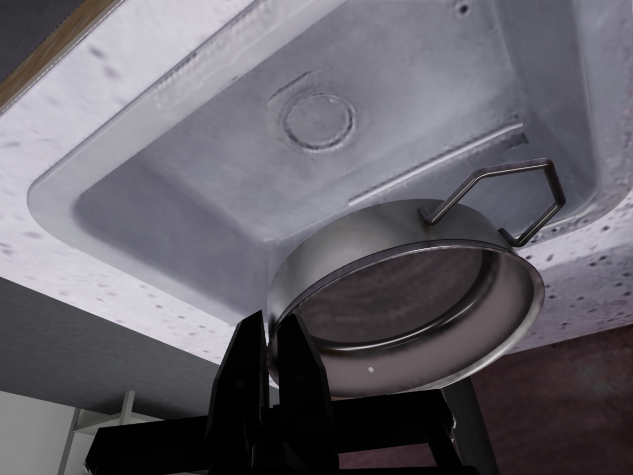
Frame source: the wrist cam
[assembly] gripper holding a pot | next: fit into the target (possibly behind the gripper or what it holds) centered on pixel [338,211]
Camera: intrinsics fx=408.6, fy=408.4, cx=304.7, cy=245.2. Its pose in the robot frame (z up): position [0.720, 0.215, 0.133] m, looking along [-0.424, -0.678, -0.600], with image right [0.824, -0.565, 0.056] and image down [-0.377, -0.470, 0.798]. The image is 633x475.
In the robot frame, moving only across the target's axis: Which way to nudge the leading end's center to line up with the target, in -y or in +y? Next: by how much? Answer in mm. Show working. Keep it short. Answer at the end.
Move right ≈ -13.6 mm, along [0.92, -0.39, 0.00]
Move away from the camera ≈ 0.0 mm, along [-0.39, -0.92, 0.00]
y: -13.6 × -0.39 + 0.0 × -0.92 = 5.3 mm
Answer: +y, 5.3 mm

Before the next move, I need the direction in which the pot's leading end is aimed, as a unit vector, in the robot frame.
[-0.16, -0.06, -0.99]

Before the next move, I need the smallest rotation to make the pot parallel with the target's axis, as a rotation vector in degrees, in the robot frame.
[3, -9, 0]

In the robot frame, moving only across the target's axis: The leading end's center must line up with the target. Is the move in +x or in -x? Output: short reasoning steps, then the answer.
Move right ≈ -13.6 mm, along [0.92, -0.39, 0.00]
Move away from the camera ≈ 0.0 mm, along [-0.39, -0.92, 0.00]
x: -13.6 × 0.92 + 0.0 × -0.39 = -12.5 mm
Answer: -x

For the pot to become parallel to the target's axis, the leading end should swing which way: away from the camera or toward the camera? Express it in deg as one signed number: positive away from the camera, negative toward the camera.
-7

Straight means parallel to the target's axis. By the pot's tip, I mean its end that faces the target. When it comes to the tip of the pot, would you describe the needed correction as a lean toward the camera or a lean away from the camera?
Toward

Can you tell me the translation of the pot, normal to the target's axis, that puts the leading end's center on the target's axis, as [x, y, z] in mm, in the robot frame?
[-12.5, 5.3, 0.0]
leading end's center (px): (382, 285)
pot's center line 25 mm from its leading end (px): (401, 337)
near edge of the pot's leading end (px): (370, 201)
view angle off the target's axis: 49°
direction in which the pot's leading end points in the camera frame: [-0.15, -0.70, 0.70]
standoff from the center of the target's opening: 43.7 mm
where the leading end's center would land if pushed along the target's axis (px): (366, 206)
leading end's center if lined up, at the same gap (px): (349, 290)
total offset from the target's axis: 13.6 mm
